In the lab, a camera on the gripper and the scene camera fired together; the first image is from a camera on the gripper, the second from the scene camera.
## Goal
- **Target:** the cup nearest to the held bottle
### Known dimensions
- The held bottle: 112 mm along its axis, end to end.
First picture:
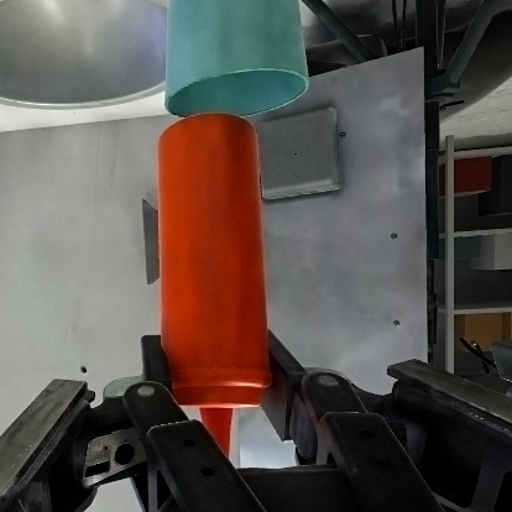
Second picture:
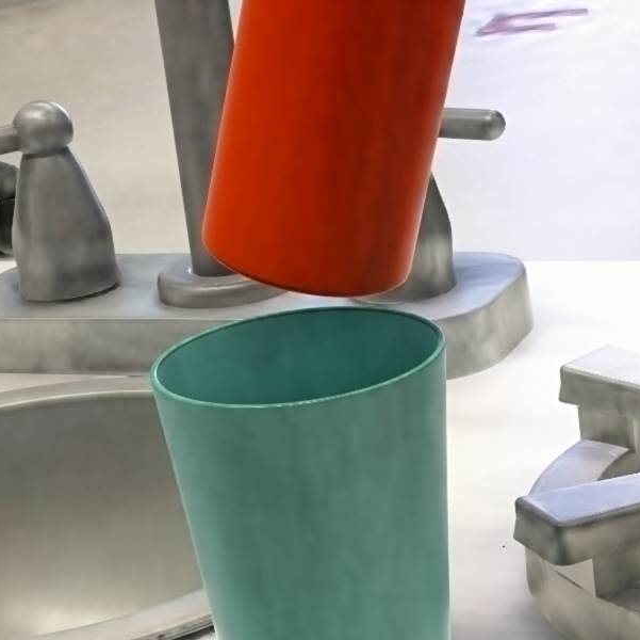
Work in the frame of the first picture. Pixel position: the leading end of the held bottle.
(206, 141)
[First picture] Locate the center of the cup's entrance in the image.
(234, 98)
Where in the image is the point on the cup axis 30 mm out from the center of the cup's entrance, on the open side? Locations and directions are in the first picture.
(238, 186)
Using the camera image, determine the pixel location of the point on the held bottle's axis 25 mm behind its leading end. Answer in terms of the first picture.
(208, 206)
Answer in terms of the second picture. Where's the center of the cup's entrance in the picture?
(296, 353)
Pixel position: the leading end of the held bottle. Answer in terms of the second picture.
(304, 256)
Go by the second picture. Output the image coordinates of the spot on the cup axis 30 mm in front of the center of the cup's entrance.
(272, 175)
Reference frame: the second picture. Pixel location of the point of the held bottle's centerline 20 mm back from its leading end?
(326, 142)
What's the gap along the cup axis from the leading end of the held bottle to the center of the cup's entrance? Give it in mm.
13.3 mm
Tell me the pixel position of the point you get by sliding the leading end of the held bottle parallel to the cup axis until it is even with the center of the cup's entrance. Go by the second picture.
(314, 332)
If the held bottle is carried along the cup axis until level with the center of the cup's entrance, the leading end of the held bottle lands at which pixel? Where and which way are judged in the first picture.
(204, 102)
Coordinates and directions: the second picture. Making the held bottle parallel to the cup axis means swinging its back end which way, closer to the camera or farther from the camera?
farther
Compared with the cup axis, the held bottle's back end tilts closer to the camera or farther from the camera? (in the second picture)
closer
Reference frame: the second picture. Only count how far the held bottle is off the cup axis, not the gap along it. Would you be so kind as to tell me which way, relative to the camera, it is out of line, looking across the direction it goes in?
Away from the camera
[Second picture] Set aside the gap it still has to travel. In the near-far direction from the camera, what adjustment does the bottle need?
Move it nearer the camera.
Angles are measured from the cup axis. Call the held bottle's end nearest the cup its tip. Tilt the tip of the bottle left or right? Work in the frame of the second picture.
Right
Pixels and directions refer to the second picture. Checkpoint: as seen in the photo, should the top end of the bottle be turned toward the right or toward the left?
left
